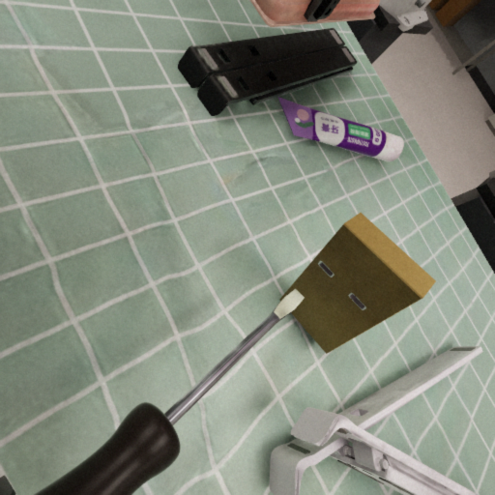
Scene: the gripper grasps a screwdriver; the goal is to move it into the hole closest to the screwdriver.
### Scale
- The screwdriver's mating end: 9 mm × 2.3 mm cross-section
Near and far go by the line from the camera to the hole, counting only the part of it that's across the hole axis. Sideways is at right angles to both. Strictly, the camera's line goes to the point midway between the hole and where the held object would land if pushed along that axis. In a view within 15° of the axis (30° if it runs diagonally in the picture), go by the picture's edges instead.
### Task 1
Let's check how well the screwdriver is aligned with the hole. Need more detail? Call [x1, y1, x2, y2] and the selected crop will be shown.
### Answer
[260, 230, 360, 330]
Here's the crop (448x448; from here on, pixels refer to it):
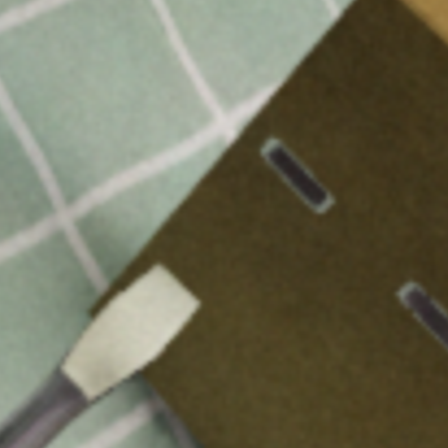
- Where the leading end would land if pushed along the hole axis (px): (293, 193)
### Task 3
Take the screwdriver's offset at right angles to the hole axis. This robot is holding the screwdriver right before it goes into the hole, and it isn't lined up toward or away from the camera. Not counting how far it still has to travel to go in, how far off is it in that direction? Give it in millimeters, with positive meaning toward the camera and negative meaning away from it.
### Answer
-2.9 mm
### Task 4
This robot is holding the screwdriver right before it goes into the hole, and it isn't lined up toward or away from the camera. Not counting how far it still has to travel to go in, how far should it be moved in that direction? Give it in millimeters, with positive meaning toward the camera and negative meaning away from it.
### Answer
+2.9 mm
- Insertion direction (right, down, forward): [0.72, -0.41, 0.56]
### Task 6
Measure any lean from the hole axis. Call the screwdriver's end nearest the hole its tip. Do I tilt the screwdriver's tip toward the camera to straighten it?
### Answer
Yes.
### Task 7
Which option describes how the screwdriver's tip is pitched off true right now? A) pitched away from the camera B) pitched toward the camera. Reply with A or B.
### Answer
A
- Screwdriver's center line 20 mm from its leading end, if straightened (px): (80, 363)
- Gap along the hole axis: 27.3 mm
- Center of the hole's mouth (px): (296, 175)
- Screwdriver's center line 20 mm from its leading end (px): (95, 365)
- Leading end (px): (178, 285)
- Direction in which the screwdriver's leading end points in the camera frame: [0.64, -0.40, 0.66]
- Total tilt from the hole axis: 7.4 deg
